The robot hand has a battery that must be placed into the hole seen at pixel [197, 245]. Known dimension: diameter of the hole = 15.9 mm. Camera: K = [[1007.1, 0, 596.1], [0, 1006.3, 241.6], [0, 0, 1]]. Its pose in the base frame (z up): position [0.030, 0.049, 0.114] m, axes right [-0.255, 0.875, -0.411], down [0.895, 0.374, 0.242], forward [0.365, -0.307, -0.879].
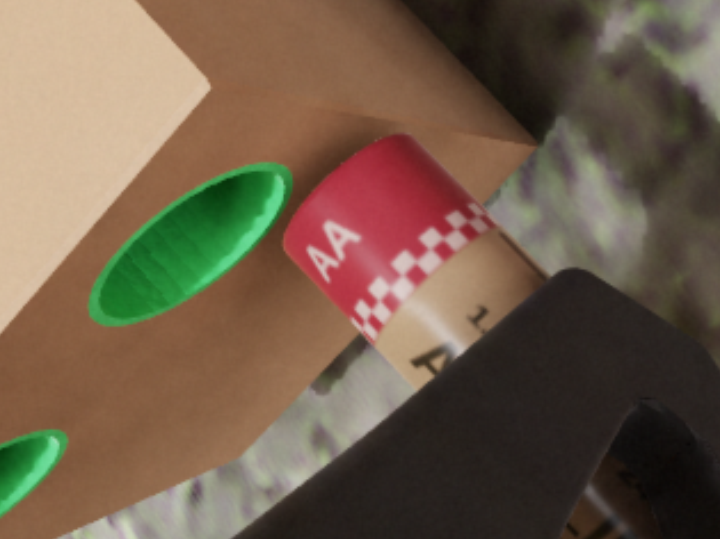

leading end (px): (340, 182)
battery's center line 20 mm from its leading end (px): (506, 355)
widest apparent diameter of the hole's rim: 223 px
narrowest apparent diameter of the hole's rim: 80 px
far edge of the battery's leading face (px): (352, 204)
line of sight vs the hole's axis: 69°
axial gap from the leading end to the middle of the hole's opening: 1.4 mm
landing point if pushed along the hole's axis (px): (329, 170)

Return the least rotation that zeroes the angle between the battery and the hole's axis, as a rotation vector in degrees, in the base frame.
[1, -1, 0]

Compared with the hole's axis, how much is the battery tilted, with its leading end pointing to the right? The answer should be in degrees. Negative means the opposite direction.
-1

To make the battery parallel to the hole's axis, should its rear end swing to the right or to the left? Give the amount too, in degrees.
1° left

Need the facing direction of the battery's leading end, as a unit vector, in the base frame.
[-0.42, -0.91, 0.03]

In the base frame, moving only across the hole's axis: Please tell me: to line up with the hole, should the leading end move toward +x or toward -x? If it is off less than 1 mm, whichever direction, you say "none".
+x

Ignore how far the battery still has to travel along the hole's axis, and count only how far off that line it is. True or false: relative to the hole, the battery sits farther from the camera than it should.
True

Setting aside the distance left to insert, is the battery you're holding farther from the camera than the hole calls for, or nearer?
Farther

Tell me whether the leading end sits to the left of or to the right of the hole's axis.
right

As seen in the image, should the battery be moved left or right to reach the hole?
Left

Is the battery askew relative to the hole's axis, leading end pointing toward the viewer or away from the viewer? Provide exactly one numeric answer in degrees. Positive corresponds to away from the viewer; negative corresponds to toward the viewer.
-1
